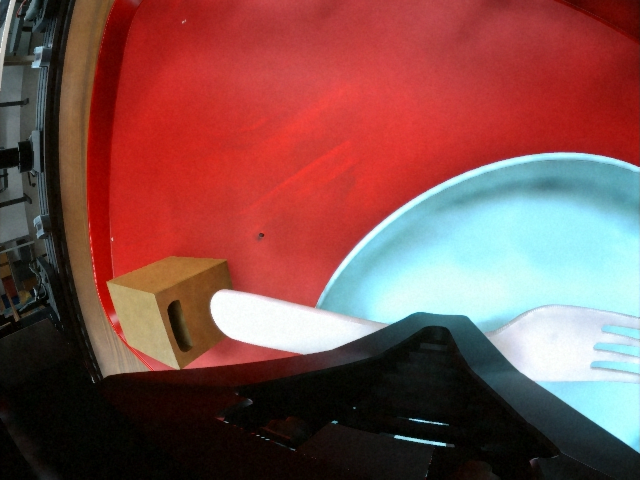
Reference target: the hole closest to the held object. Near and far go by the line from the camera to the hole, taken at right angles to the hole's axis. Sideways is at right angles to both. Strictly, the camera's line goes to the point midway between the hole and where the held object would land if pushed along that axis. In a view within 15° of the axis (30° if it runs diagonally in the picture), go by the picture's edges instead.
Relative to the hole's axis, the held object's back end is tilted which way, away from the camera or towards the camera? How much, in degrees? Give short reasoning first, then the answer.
Leading end at (213, 311)
50 mm back along its center line: (318, 331)
If it were straight, that would be at (319, 330)
The difference has a component of 0.9 px towards the camera
At about 1.36 px/mm, that's 0.9 / 1.36 = 0.7 mm
Its back end leans asin(0.7 / 50) = 1° that way, so its leading end points away from the camera
Answer: towards, 1°
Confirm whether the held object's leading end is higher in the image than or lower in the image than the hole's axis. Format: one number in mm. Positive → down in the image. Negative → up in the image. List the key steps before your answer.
Leading end at (213, 311), hole at (179, 327)
Gap along the axis ≈ 17.2 mm
Pushed straight in, it lands at (188, 306)
Its miss has a component of 23.1 px up in the image
Scale that way ≈ 2.17 px/mm
Offset = 23.1 / 2.17 = 10.6 mm
Answer: -10.6
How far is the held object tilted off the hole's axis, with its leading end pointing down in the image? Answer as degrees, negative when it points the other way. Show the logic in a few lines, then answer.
Leading end at (213, 311)
50 mm back along its center line: (318, 331)
If it were straight, that would be at (319, 330)
The difference has a component of 1.2 px down in the image
At about 3.0 px/mm, that's 1.2 / 3.0 = 0.4 mm
Its back end leans asin(0.4 / 50) = 0° that way
Answer: 0
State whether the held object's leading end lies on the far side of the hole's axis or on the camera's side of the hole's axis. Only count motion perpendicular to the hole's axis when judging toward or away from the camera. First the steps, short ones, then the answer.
Leading end at (213, 311), hole at (179, 327)
Gap along the axis ≈ 17.2 mm
Pushed straight in, it lands at (188, 306)
Its miss has a component of 3.9 px away from the camera
Scale that way ≈ 1.69 px/mm
Offset = 3.9 / 1.69 = 2.3 mm
Answer: far side
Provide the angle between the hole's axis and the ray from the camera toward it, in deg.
39°
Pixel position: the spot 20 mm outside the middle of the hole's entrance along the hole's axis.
(208, 336)
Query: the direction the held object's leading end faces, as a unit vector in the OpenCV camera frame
[-0.88, 0.00, 0.47]
